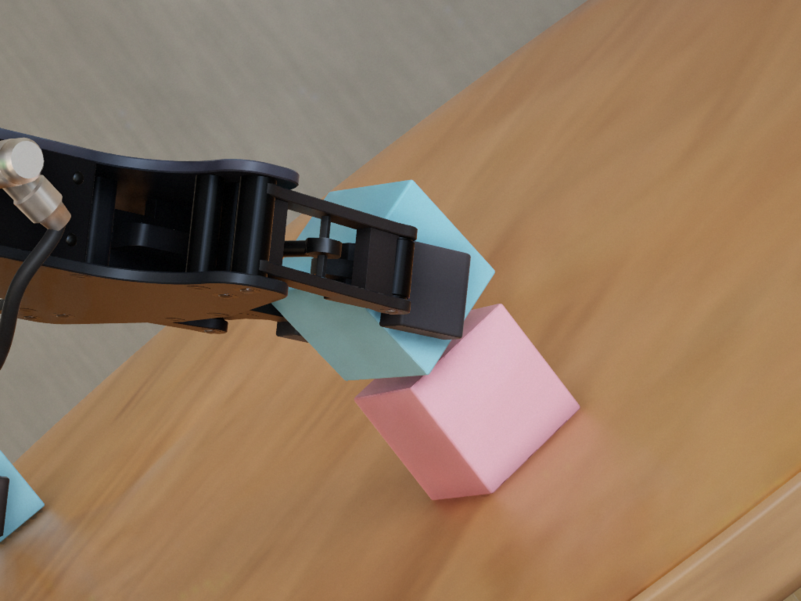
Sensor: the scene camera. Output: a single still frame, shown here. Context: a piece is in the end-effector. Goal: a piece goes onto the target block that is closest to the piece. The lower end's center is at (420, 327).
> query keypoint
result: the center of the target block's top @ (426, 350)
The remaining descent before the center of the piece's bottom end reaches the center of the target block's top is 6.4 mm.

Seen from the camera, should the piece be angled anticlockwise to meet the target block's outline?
No

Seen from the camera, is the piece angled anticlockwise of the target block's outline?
Yes

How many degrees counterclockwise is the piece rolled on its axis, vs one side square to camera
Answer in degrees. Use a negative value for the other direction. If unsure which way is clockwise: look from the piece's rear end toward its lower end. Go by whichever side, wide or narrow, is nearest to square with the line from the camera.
29

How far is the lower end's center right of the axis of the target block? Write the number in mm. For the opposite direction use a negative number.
2.2

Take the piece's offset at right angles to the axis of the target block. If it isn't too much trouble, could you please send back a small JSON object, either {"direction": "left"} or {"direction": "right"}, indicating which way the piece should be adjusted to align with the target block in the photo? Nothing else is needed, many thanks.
{"direction": "left"}

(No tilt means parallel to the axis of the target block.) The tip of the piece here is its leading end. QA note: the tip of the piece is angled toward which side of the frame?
Right

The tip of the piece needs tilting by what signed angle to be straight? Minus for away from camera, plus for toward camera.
+14°

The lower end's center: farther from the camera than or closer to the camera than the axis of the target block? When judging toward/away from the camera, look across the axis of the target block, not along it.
Closer

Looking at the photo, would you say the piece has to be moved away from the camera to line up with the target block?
Yes

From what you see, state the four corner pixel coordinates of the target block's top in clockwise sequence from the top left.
(350, 399), (441, 315), (502, 301), (409, 388)

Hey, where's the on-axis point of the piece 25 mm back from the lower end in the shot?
(349, 251)

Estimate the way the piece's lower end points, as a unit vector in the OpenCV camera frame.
[0.62, 0.66, 0.43]

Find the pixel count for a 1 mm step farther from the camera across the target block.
1.0

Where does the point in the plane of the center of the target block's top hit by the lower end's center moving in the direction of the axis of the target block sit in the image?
(437, 349)

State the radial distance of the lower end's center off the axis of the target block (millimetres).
7.0 mm
